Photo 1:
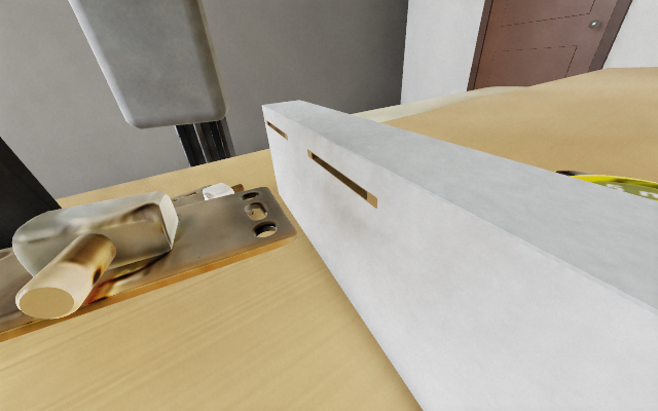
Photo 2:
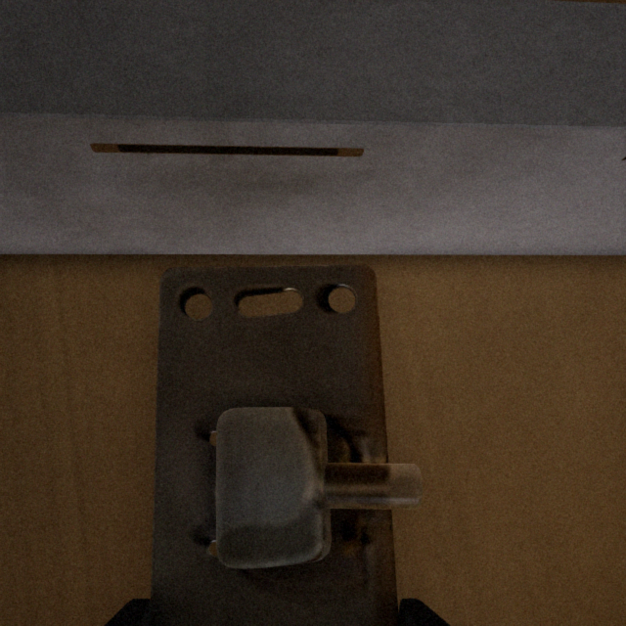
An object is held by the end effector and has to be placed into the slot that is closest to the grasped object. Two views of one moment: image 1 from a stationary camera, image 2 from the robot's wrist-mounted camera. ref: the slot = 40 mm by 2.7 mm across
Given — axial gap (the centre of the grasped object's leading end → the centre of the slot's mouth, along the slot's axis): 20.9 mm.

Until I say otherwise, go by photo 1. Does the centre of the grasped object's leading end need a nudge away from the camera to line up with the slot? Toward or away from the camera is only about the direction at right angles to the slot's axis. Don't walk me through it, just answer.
Yes

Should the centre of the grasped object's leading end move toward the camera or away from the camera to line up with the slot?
Away

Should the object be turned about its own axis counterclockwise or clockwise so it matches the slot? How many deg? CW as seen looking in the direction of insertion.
Clockwise, 5.9 deg

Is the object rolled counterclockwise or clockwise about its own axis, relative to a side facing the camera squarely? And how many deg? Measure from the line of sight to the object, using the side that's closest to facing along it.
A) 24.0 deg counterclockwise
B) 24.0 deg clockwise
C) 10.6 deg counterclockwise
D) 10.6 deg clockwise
B

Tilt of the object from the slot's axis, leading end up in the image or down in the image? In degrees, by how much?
Down, 0.2 deg

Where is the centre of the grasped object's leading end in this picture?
[281, 206]

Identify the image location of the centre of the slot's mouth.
[334, 172]

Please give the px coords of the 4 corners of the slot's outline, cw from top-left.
[311, 152], [367, 192], [367, 200], [312, 158]

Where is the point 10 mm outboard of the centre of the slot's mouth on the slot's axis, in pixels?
[306, 178]

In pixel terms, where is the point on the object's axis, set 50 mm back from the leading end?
[62, 266]

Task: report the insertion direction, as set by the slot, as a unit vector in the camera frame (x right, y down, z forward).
[0.90, -0.27, 0.34]

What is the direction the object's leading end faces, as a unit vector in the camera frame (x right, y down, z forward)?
[0.90, -0.27, 0.35]

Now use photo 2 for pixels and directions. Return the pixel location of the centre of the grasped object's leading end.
[266, 264]

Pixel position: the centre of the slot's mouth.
[230, 150]

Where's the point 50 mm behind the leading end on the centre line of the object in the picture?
[273, 556]

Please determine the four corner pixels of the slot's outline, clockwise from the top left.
[116, 144], [339, 148], [337, 155], [119, 151]

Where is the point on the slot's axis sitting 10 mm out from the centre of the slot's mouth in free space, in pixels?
[230, 200]

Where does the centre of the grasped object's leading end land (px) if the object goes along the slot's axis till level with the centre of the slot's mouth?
[264, 159]

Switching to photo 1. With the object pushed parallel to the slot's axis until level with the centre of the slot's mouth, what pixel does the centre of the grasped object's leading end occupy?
[343, 188]

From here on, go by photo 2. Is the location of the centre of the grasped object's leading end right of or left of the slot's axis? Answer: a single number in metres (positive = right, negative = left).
+0.0064

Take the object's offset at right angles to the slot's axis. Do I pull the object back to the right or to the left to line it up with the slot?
left

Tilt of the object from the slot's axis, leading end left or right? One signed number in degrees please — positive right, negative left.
-0.2
